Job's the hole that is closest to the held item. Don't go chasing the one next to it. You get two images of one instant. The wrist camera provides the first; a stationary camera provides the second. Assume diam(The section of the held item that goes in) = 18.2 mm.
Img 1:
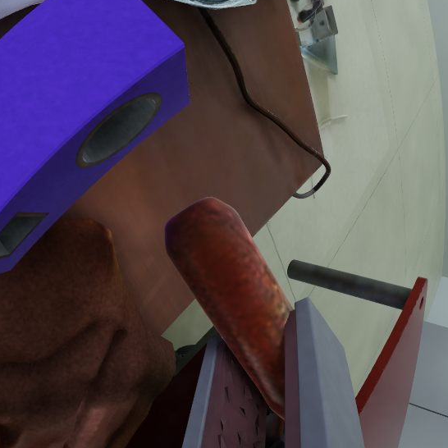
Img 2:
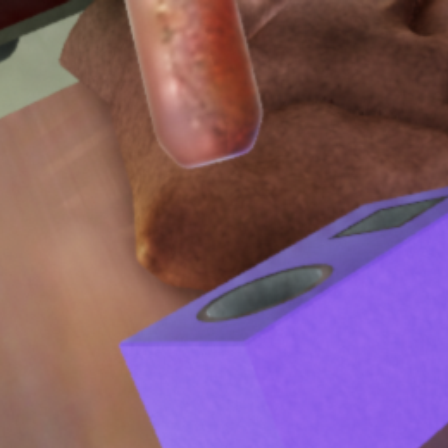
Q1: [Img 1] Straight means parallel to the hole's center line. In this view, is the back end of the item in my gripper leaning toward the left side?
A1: Yes

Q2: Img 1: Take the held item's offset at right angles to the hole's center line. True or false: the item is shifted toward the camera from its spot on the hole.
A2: True
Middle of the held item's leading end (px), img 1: x=187, y=208
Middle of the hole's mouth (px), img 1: x=119, y=131
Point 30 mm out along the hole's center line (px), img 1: x=201, y=228
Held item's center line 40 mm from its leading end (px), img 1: x=275, y=354
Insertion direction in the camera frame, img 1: [-0.64, -0.75, -0.17]
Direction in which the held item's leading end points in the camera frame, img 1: [-0.50, -0.85, -0.16]
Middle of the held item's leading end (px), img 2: x=217, y=161
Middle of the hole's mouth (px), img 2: x=262, y=292
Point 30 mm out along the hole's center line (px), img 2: x=202, y=132
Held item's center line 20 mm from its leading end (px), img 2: x=190, y=43
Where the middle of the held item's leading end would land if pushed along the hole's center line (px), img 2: x=267, y=292
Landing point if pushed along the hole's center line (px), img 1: x=119, y=128
